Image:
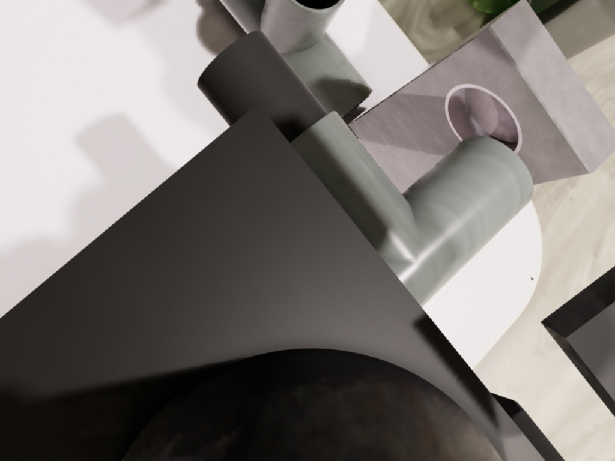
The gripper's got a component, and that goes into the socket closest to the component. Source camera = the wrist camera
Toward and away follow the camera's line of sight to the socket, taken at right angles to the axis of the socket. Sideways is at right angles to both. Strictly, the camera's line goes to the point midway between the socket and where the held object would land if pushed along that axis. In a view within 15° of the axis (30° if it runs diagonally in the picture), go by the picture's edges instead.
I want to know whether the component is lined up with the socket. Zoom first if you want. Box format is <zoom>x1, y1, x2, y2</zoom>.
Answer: <zoom>305, 10, 615, 320</zoom>
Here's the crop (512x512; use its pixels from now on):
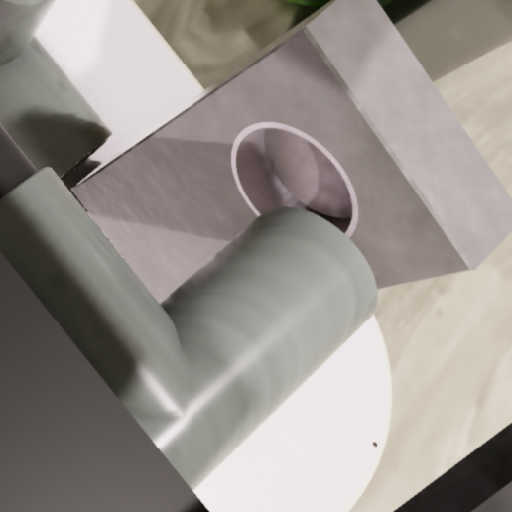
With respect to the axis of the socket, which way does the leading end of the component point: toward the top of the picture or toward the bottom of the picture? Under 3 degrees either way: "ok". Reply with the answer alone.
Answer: ok
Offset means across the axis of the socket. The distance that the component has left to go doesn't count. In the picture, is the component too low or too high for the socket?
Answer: It's too low in the picture.
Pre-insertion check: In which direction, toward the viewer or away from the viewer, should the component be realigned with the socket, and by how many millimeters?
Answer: Away from the viewer, 12 mm
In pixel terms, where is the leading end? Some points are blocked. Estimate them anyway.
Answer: (313, 266)
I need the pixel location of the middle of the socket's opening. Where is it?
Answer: (291, 187)
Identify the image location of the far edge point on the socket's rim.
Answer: (263, 217)
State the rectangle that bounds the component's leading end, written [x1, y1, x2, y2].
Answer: [254, 205, 379, 325]
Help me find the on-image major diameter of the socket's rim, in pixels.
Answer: 139 px
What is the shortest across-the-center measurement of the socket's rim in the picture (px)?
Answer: 88 px
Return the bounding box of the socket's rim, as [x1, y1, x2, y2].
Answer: [235, 127, 352, 243]
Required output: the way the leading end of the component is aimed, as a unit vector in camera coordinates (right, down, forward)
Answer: [0.73, -0.63, 0.26]
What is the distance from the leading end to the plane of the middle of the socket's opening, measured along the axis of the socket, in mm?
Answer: 19 mm
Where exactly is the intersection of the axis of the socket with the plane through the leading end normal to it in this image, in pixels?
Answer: (238, 236)
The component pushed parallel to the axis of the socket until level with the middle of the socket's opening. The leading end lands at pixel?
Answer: (368, 214)
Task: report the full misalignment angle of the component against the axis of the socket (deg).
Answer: 1 degree
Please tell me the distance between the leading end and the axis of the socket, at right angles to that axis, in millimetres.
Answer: 20 mm
